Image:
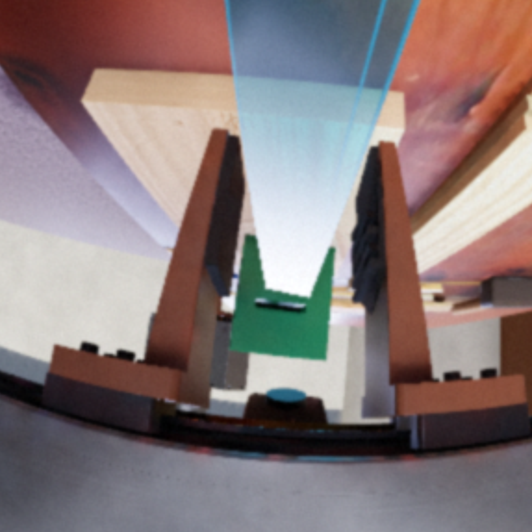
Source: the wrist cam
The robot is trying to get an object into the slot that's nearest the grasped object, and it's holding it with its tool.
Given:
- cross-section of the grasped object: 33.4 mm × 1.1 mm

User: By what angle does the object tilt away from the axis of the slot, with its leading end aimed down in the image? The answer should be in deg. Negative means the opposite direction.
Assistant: +2

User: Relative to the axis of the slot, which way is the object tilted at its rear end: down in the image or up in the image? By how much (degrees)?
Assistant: up, 2°

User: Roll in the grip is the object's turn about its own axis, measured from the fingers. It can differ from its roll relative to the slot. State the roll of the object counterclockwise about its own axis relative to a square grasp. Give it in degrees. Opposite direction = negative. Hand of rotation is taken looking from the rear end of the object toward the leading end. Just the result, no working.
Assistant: -8

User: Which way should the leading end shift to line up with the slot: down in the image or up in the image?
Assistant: down

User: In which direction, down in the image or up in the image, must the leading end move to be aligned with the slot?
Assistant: down

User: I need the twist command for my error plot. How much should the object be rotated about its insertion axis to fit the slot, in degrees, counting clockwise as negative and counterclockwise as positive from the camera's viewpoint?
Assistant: 6°

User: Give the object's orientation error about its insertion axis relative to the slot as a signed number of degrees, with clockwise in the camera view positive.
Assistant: 6°

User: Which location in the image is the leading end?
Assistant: (287, 292)

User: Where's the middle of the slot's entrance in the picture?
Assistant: (280, 305)

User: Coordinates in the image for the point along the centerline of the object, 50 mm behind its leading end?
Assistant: (289, 278)

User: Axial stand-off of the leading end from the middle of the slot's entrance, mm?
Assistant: Hard to tell when looking along the axis: roughly 0 to 31 mm. A side view would settle it.

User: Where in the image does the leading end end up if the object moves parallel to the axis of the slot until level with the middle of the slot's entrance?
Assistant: (287, 292)
